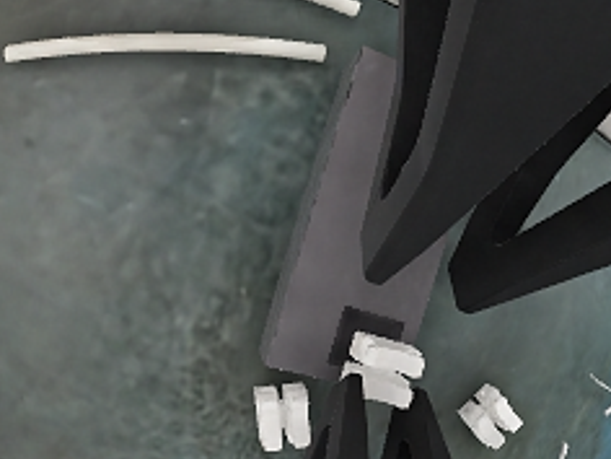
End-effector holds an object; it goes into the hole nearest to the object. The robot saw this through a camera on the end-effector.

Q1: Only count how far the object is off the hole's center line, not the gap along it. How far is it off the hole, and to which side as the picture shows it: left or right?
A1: 2 mm to the right
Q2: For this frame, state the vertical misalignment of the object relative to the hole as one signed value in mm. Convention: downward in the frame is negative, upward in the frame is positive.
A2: -6 mm
